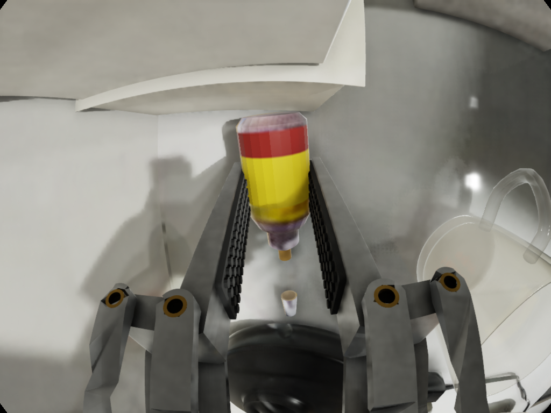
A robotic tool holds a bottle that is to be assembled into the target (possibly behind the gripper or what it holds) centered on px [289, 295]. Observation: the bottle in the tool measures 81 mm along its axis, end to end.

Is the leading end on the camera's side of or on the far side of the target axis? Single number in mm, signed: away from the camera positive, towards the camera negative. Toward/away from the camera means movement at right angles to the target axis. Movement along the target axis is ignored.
0

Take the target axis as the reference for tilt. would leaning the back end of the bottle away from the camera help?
yes

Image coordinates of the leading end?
(285, 256)

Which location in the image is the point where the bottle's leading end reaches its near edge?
(285, 260)

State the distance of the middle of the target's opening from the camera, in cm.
15.7 cm

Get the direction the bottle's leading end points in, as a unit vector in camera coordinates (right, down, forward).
[0.10, 0.90, 0.43]

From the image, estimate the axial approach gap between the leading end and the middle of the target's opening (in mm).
30 mm

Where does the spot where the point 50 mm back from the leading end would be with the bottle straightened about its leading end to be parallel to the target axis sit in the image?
(277, 173)

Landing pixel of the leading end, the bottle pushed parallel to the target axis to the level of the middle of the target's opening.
(288, 295)
